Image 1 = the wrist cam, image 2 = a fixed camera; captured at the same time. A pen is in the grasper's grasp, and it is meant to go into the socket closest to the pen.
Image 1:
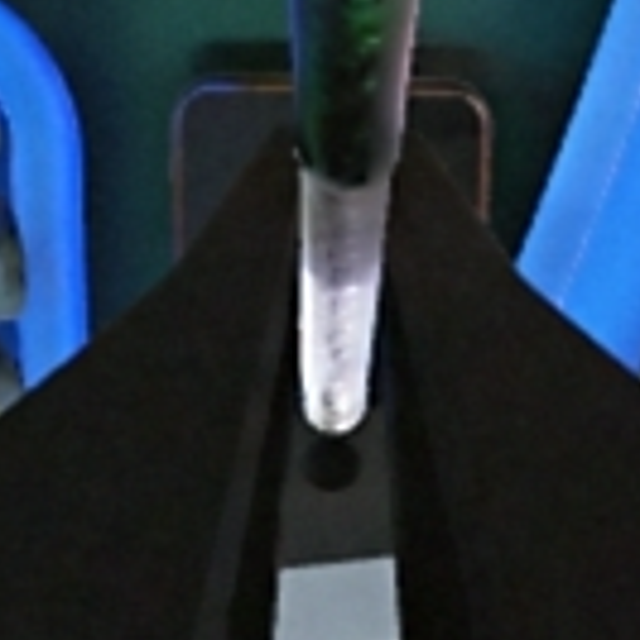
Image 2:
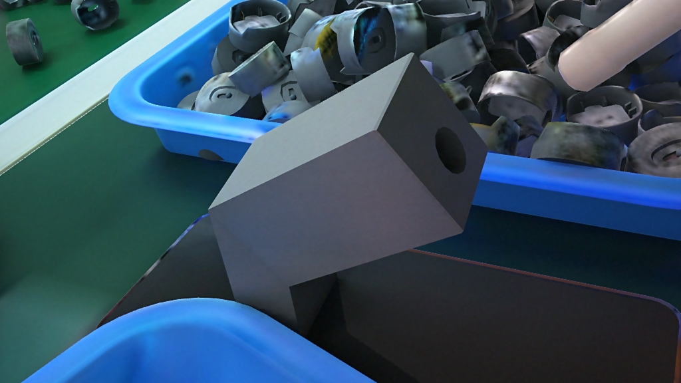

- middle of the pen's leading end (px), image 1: (333, 406)
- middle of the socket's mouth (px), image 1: (331, 464)
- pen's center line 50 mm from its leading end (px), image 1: (341, 281)
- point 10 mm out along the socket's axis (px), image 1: (332, 440)
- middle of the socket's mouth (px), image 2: (450, 150)
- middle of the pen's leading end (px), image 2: (570, 75)
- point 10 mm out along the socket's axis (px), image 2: (488, 134)
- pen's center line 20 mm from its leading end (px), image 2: (664, 9)
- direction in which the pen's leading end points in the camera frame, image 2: [-0.57, 0.44, 0.69]
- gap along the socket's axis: 31.2 mm
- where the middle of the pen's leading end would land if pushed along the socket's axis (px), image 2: (439, 132)
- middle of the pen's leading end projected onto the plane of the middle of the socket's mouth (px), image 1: (329, 488)
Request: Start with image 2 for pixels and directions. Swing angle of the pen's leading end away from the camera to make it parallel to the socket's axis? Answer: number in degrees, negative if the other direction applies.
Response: -4
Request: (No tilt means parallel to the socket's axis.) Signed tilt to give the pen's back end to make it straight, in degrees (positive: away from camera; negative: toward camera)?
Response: +4°
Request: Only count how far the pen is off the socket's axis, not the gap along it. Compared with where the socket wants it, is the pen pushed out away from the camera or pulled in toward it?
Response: Pulled in
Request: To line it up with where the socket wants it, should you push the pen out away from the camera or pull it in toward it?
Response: Push out
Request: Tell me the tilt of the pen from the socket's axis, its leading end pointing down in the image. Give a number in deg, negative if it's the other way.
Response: 11
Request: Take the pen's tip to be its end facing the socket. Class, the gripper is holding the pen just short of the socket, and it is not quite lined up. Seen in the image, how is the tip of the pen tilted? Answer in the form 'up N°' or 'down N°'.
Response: down 11°
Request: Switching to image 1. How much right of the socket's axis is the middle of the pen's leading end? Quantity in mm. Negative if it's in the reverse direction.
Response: -0.1
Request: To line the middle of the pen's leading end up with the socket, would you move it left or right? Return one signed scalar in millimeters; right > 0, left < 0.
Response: 0.1
